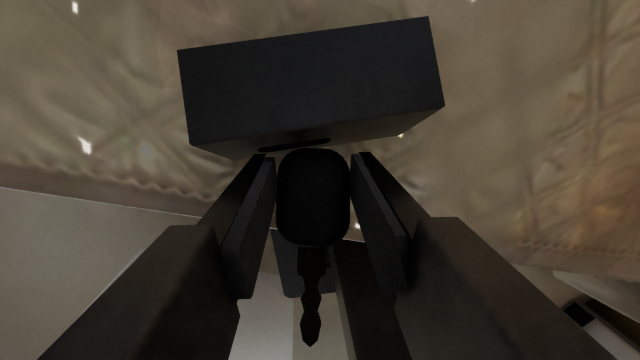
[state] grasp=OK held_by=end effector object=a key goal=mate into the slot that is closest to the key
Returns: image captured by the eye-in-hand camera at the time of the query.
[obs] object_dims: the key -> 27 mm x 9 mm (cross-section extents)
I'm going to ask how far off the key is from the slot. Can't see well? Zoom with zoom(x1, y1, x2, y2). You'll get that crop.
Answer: zoom(140, 70, 430, 360)
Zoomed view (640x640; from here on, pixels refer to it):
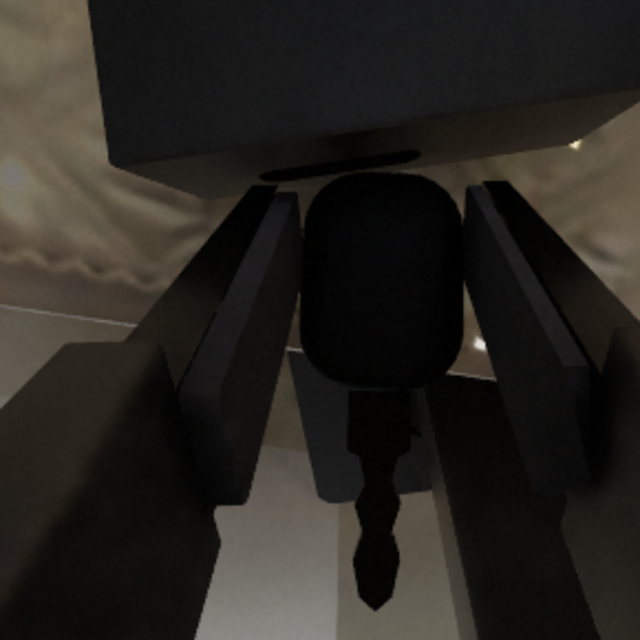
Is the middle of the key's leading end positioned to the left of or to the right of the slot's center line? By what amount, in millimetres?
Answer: right, 7 mm
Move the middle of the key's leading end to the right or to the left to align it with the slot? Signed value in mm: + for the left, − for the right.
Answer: 7
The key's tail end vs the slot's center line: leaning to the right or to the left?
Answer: left
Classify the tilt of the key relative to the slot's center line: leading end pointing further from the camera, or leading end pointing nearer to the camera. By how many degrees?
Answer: further, 5°
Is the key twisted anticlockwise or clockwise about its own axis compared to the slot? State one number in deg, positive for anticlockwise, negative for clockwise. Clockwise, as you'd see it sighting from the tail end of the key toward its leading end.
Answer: 0
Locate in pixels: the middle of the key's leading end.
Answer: (385, 174)
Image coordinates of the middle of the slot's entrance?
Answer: (341, 167)
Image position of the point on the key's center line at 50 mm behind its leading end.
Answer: (377, 481)
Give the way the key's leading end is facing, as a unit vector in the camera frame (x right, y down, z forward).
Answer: [0.02, -0.99, 0.14]
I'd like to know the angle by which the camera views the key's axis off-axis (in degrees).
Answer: 74°
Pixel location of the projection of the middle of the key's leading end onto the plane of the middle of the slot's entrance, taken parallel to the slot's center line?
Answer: (383, 160)
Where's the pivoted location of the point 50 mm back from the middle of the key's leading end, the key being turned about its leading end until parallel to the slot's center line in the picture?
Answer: (432, 465)
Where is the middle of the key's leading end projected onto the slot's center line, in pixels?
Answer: (343, 181)
